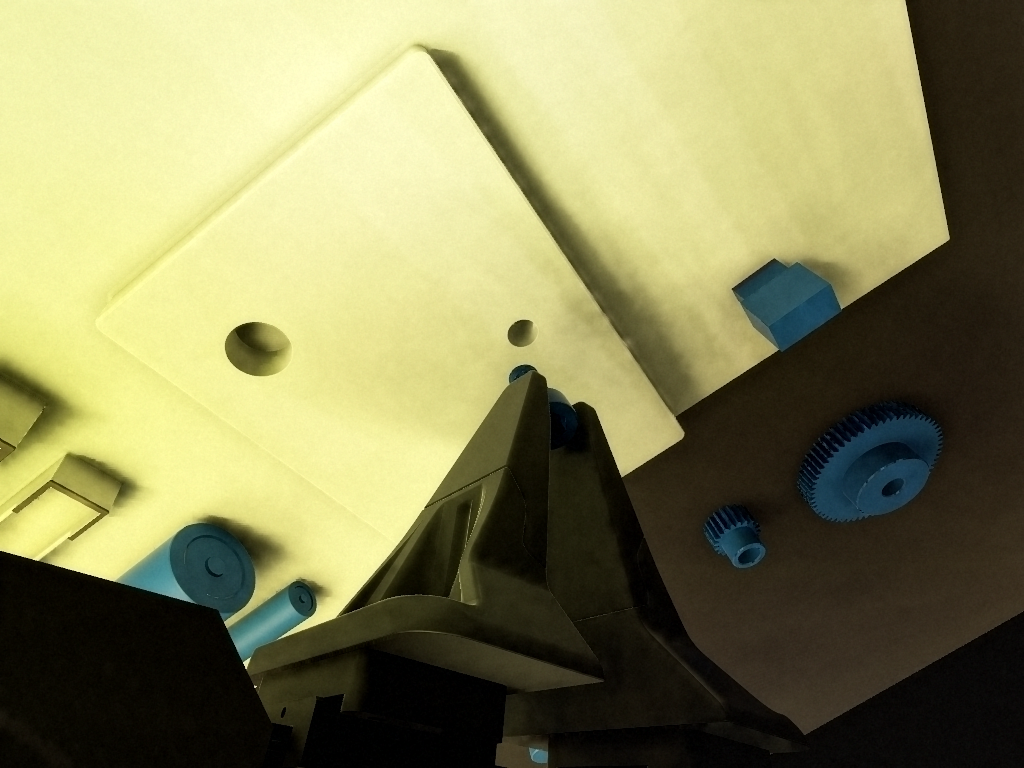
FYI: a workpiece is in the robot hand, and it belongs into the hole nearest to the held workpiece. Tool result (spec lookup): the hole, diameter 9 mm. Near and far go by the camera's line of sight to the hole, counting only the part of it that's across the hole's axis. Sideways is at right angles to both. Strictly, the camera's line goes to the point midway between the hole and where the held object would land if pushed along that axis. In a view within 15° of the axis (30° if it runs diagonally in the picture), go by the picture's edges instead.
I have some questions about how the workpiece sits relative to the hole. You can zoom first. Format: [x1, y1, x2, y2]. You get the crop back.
[460, 290, 570, 400]
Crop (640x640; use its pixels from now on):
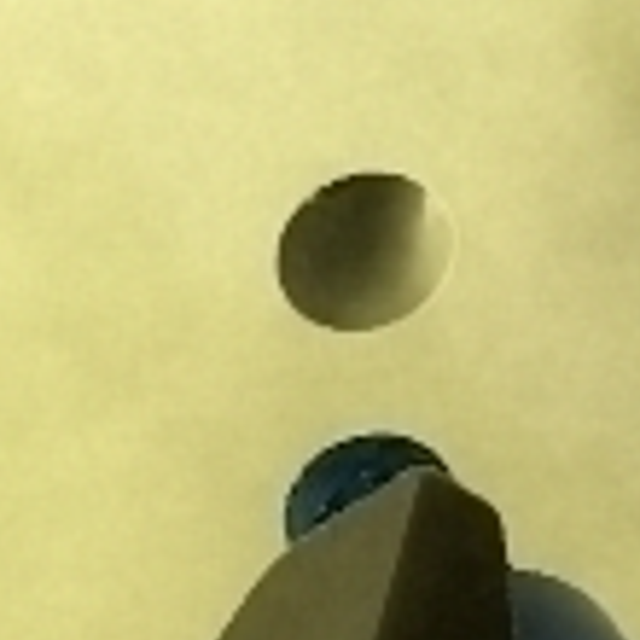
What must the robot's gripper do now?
Tilt the workpiece's back end 4° left and 8° away from the camera, pivoting on its leading end. Shift the workpiece 4.9 mm right and 1.8 mm towards the camera. Then slide it straight in.
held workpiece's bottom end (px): [368, 508]
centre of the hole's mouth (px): [366, 254]
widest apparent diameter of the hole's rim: 178 px
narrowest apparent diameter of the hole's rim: 151 px
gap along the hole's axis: 17.7 mm
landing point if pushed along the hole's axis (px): [290, 320]
